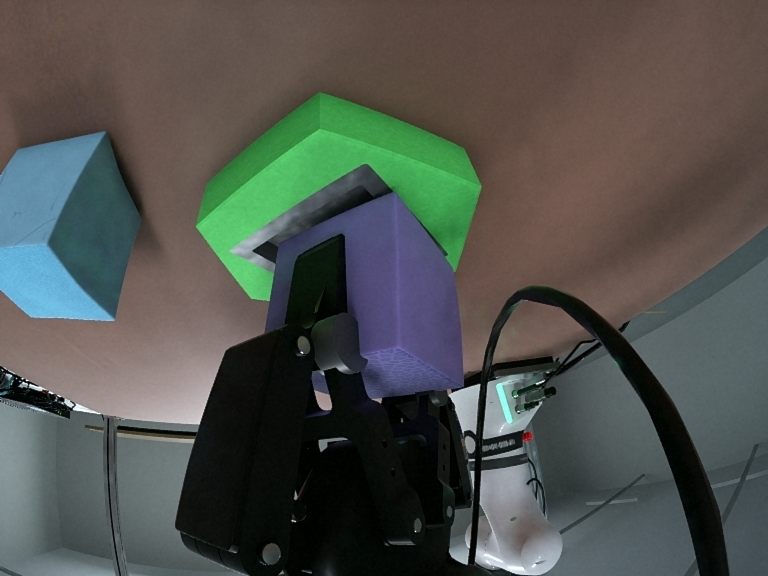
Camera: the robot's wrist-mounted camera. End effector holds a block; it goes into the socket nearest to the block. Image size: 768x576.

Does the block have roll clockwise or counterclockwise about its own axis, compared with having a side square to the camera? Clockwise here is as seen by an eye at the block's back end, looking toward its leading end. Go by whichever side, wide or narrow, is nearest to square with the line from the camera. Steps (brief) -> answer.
Across its leading end, its midline runs from (320, 272) to (429, 234)
Square to the camera, that would run from (306, 253) to (434, 257)
So it's rolled about 33° counterclockwise
=> counterclockwise
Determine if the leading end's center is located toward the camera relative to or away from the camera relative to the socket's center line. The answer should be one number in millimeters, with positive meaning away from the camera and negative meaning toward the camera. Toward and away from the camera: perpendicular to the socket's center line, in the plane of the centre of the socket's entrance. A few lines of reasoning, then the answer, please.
Leading end at (370, 255), socket at (344, 251)
Gap along the axis ≈ 6.1 mm
Pushed straight in, it lands at (368, 244)
Its miss has a component of 4.4 px toward the camera
Scale that way ≈ 1.19 px/mm
Offset = 4.4 / 1.19 = 3.7 mm
=> -3.7
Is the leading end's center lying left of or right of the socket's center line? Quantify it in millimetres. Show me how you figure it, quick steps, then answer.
Leading end at (370, 255), socket at (344, 251)
Gap along the axis ≈ 6.1 mm
Pushed straight in, it lands at (368, 244)
Its miss has a component of 24.9 px right
Scale that way ≈ 2.08 px/mm
Offset = 24.9 / 2.08 = 12.0 mm
=> right, 12.0 mm
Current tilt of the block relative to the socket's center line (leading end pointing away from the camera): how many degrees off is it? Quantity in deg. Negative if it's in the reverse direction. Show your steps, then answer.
Leading end at (370, 255)
50 mm back along its center line: (367, 359)
If it were straight, that would be at (385, 359)
The difference has a component of 1.1 px toward the camera
At about 0.67 px/mm, that's 1.1 / 0.67 = 1.6 mm
Its back end leans asin(1.6 / 50) = 2° that way, so its leading end points away from the camera
=> +2
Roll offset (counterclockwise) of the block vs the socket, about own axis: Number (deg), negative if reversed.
-1
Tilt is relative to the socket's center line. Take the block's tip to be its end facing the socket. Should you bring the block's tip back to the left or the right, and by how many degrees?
The left, 8°
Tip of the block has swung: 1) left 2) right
2
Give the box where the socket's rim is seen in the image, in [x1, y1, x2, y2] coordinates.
[250, 184, 430, 294]
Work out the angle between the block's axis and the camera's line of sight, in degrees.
55°
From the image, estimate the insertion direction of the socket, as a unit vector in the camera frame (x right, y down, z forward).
[-0.14, -0.88, 0.46]
